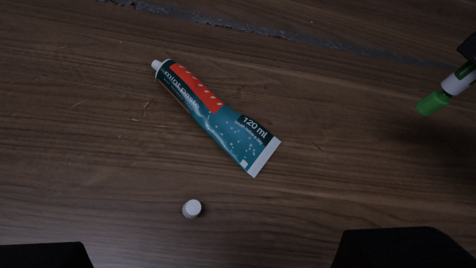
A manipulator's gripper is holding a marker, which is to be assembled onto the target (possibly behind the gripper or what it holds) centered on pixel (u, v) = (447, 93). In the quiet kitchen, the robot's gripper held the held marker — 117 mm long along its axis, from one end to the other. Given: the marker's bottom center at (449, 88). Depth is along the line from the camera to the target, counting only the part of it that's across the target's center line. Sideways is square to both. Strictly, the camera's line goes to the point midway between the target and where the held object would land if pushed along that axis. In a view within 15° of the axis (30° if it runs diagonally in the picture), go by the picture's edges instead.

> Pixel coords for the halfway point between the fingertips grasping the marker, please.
(466, 39)

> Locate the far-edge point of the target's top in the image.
(450, 91)

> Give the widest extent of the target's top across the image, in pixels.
12

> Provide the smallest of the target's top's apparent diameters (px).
7

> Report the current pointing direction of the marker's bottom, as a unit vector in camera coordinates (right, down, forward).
[-0.22, 0.54, 0.81]

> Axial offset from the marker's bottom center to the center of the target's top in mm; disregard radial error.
4.3 mm

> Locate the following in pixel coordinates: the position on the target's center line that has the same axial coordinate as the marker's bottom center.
(452, 90)

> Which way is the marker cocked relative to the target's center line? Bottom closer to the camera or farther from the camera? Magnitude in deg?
4° closer

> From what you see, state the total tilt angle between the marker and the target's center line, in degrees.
5
